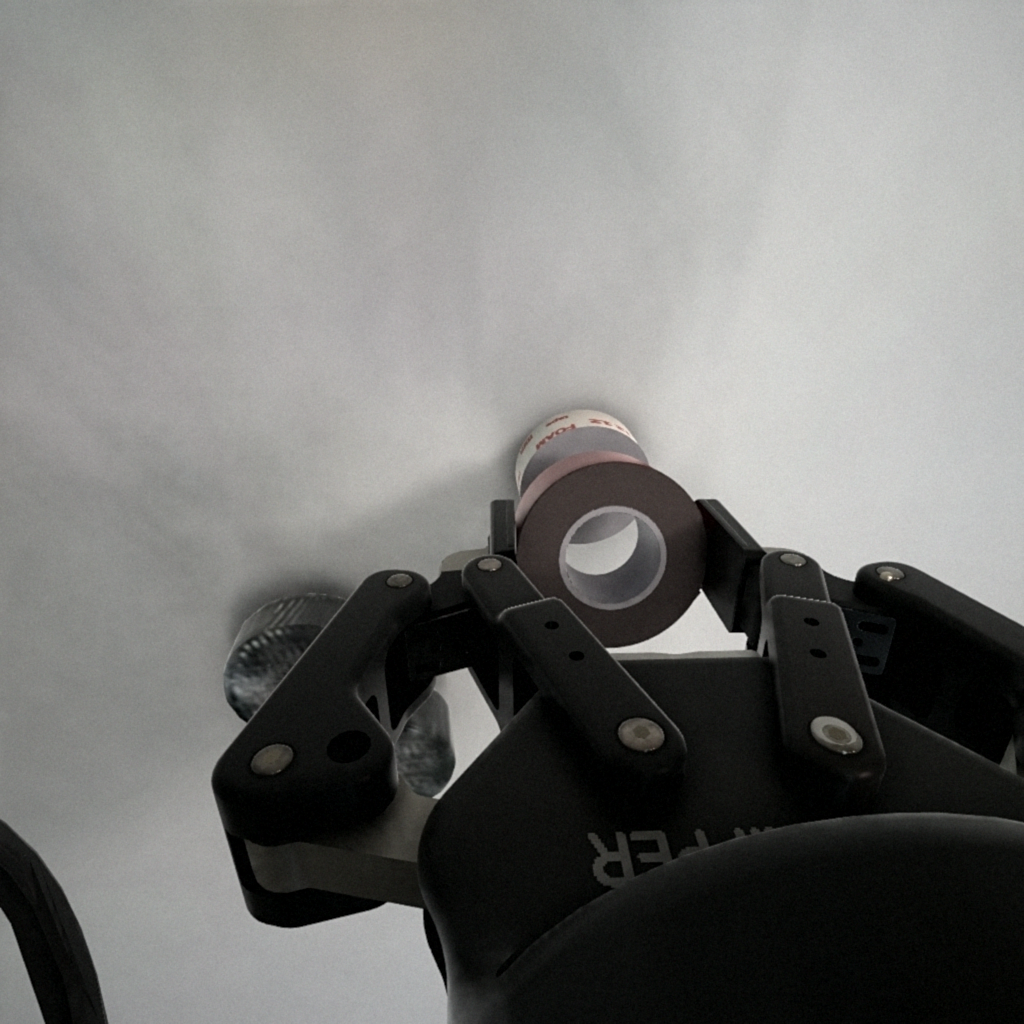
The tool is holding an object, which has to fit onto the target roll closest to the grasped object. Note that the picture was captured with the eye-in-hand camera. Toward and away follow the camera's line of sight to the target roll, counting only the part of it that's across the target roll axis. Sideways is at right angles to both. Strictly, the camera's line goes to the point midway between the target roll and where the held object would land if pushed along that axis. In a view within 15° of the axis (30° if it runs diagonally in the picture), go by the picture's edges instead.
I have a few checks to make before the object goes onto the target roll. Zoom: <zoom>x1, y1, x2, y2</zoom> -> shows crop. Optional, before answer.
<zoom>420, 330, 740, 650</zoom>
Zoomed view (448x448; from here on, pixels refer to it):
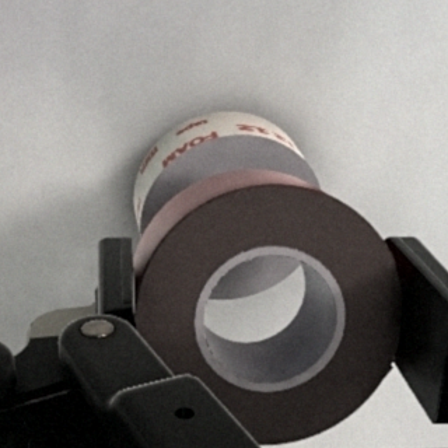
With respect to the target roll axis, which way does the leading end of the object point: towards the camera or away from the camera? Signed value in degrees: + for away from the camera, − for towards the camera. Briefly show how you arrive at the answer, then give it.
If it were straight, the object would be seen about 35° from end-on
It's seen about 17° from end-on
Its tail end leans 35 - 17 = 18° towards the camera, so its leading end points away from the camera
Answer: 18
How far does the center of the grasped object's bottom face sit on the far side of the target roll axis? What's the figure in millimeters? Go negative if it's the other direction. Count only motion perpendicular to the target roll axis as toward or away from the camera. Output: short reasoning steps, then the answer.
Leading end at [248, 287], target roll at [232, 221]
Gap along the axis ≈ 25.4 mm
Pushed straight on, it lands at [226, 234]
Its miss has a component of 9.2 px away from the camera
Scale that way ≈ 3.48 px/mm
Offset = 9.2 / 3.48 = 2.6 mm
Answer: 2.6
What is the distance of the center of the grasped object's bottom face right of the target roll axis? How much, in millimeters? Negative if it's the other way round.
-2.5
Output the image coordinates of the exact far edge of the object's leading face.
[295, 389]
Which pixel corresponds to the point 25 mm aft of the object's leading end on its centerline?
[270, 320]
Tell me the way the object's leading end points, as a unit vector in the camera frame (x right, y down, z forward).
[-0.03, -0.21, 0.98]
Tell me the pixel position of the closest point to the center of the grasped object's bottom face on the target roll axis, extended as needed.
[255, 274]
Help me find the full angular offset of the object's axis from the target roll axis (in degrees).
18°
